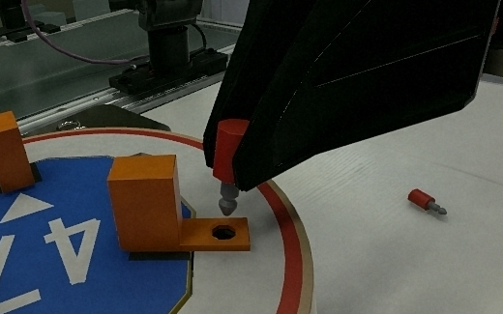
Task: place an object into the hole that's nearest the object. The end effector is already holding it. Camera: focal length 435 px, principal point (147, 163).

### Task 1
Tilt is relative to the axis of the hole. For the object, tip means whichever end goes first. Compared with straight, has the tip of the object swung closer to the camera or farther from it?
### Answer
closer
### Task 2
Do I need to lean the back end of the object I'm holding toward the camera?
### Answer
Yes.
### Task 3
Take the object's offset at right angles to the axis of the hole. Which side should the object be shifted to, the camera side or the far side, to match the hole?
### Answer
The camera side, 3 mm.
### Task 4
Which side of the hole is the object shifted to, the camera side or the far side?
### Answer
The far side, 3 mm.
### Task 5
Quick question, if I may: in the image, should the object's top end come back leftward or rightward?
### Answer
It should come back 8° leftward.
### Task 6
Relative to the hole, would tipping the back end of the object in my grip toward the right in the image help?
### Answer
No
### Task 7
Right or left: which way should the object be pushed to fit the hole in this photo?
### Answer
It should be pushed to the left.
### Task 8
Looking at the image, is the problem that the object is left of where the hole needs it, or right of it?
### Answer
It's right of it.
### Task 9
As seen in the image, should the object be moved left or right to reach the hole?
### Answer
Left
